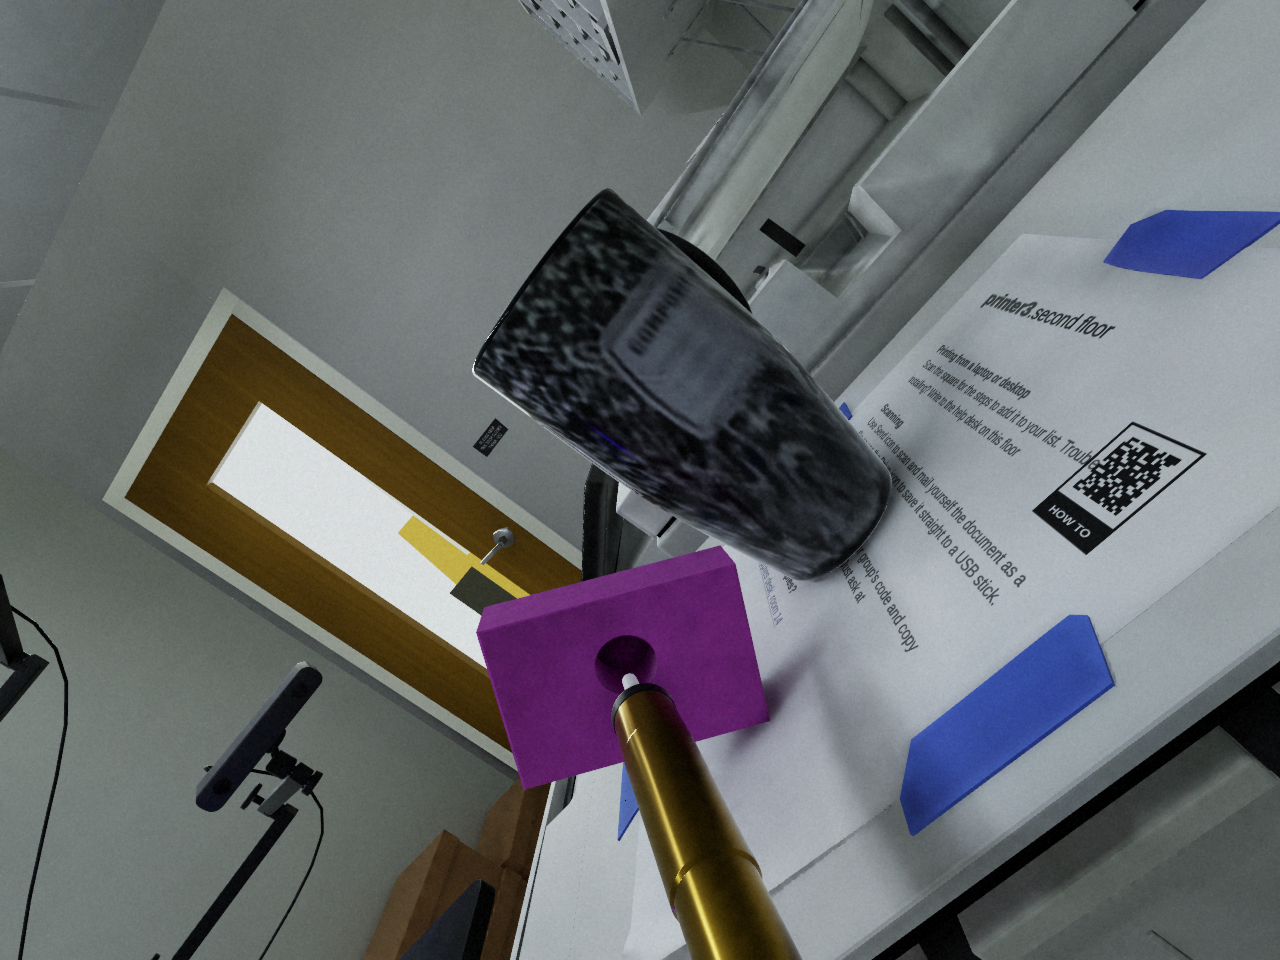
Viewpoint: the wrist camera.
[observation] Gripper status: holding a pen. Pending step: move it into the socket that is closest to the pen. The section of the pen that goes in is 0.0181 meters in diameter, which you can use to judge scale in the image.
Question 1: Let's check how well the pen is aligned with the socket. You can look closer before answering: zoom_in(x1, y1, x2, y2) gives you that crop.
zoom_in(510, 590, 750, 830)
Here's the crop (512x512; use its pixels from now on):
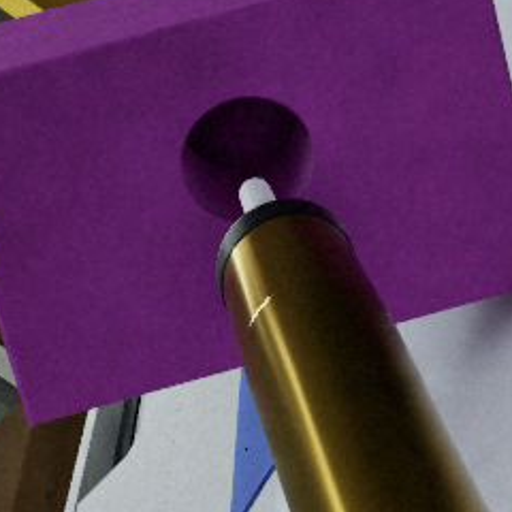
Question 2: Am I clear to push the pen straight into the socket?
No. Tilt the pen's tail end 6° left and 2° closer to the camera, pivoting on its leading end. Then guide it straight in.
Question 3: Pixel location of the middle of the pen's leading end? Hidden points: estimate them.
[254, 192]
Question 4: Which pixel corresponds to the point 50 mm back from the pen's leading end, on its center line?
[334, 386]
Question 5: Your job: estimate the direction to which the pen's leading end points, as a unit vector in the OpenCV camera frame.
[-0.21, -0.19, 0.96]
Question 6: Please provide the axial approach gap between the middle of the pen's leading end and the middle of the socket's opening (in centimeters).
1.13 cm
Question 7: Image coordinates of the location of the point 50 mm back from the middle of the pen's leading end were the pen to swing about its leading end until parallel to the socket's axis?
[291, 381]
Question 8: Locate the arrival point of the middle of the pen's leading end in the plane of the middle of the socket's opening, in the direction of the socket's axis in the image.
[248, 160]
